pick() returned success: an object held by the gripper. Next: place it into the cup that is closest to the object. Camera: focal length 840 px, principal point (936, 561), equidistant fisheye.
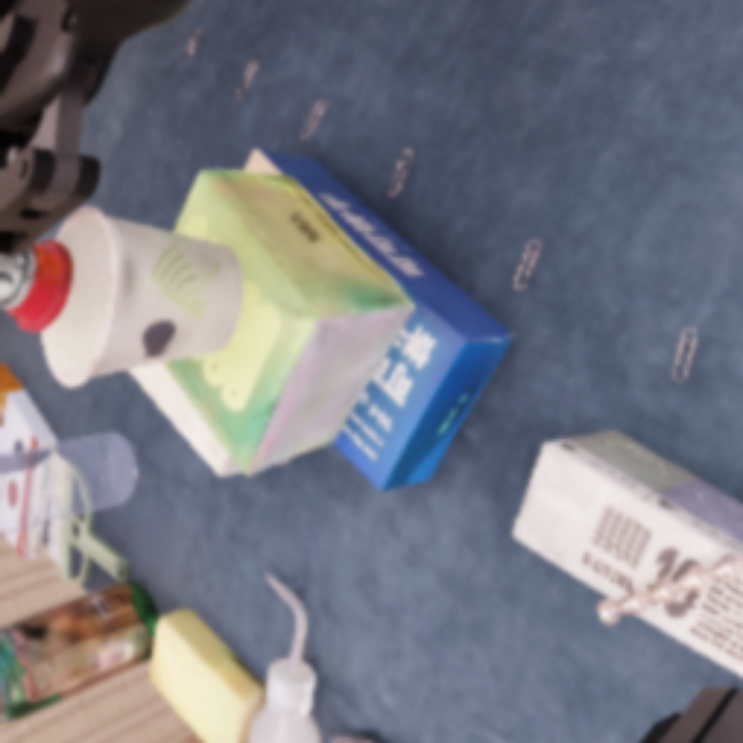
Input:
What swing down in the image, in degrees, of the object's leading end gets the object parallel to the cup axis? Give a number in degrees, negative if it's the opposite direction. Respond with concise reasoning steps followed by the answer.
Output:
Leading end at (47, 287)
10 mm back along its center line: (32, 282)
If it were straight, that would be at (28, 287)
The difference has a component of 5.6 px up in the image
At about 2.55 px/mm, that's 5.6 / 2.55 = 2.2 mm
Its back end leans asin(2.2 / 10) = 13° that way, so its leading end points down in the image
Answer: -13

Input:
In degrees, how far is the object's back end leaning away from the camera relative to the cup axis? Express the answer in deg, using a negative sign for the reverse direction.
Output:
-15
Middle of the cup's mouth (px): (74, 296)
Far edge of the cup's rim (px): (42, 297)
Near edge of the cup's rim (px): (111, 296)
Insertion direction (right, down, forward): [0.04, -0.23, 0.97]
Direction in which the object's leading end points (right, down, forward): [-0.24, -0.05, 0.97]
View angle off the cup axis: 61°
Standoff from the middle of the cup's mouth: 13.5 mm
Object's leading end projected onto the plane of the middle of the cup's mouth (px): (71, 286)
